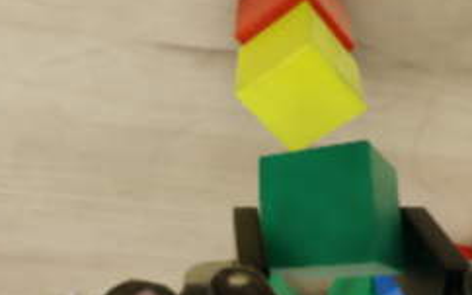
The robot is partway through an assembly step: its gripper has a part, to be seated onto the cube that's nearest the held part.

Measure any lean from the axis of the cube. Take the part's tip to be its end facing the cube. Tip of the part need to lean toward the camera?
No
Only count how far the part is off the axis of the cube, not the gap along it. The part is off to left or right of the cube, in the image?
Right
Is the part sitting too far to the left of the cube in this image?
No
